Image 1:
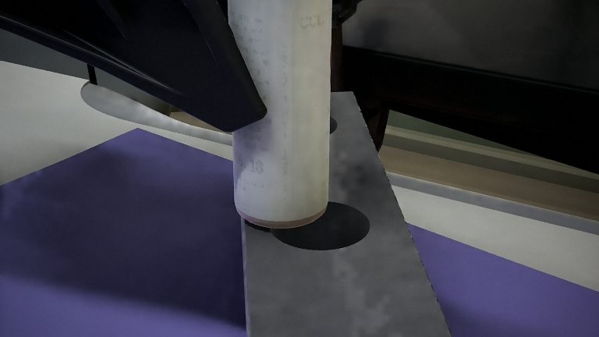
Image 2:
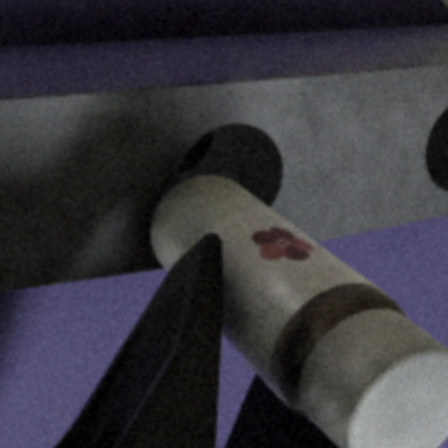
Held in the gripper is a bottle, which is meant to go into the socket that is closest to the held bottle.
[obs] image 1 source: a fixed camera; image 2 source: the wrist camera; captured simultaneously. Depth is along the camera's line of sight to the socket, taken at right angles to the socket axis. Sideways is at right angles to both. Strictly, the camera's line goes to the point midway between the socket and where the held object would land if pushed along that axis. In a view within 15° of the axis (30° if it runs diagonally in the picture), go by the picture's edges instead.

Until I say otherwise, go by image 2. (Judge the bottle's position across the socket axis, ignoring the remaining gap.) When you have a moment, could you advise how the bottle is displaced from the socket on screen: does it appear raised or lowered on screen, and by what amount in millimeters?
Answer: Lowered, 11.8 mm
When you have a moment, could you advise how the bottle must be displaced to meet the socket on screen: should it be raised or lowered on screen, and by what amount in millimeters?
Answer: Raised, 11.8 mm
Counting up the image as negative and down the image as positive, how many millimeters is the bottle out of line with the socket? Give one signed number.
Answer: +11.8 mm
